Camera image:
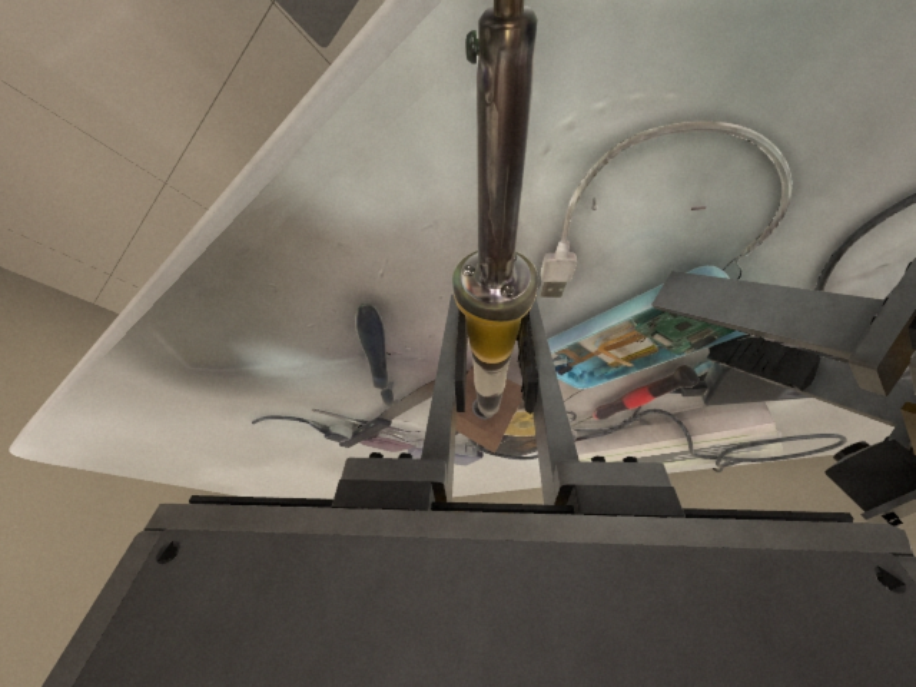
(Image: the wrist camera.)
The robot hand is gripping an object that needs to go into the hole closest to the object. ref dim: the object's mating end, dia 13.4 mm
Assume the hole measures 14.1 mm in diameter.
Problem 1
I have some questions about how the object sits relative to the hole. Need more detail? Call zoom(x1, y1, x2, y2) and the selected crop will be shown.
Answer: zoom(420, 330, 570, 480)
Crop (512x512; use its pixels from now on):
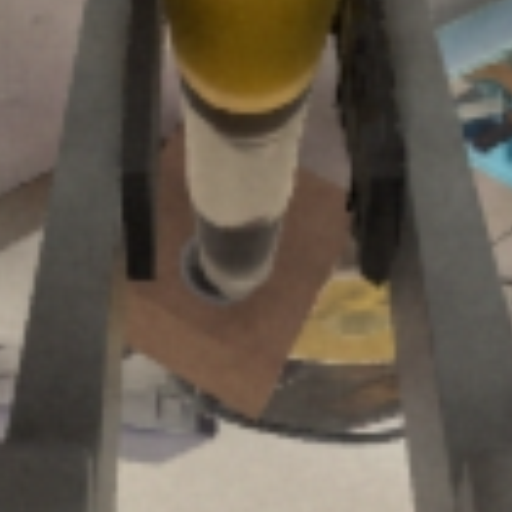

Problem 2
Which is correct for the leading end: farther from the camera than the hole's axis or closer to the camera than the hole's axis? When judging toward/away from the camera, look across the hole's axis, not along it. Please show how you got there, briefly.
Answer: Leading end at (235, 284), hole at (220, 265)
Gap along the axis ≈ 10.6 mm
Pushed straight in, it lands at (228, 304)
Its miss has a component of 34.6 px closer to the camera
Scale that way ≈ 4.58 px/mm
Offset = 34.6 / 4.58 = 7.6 mm
=> Closer

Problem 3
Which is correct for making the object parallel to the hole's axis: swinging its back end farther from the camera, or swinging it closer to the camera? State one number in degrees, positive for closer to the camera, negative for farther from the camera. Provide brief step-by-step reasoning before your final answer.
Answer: Leading end at (235, 284)
50 mm back along its center line: (240, 168)
If it were straight, that would be at (275, 167)
The difference has a component of 11.2 px closer to the camera
At about 5.48 px/mm, that's 11.2 / 5.48 = 2.0 mm
Its back end leans asin(2.0 / 50) = 2° that way, so its leading end points farther from the camera
=> -2

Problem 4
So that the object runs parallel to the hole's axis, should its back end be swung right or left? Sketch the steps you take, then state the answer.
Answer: Leading end at (235, 284)
50 mm back along its center line: (240, 168)
If it were straight, that would be at (275, 167)
The difference has a component of 32.7 px left
At about 6.23 px/mm, that's 32.7 / 6.23 = 5.2 mm
Its back end leans asin(5.2 / 50) = 6° that way, so its leading end points right
=> Right

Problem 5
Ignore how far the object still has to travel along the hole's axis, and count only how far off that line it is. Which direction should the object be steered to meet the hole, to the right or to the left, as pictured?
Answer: It should be steered to the left.

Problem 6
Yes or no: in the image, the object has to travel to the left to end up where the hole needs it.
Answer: Yes
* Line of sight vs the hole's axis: 24°
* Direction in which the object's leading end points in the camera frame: [0.05, 0.54, 0.84]
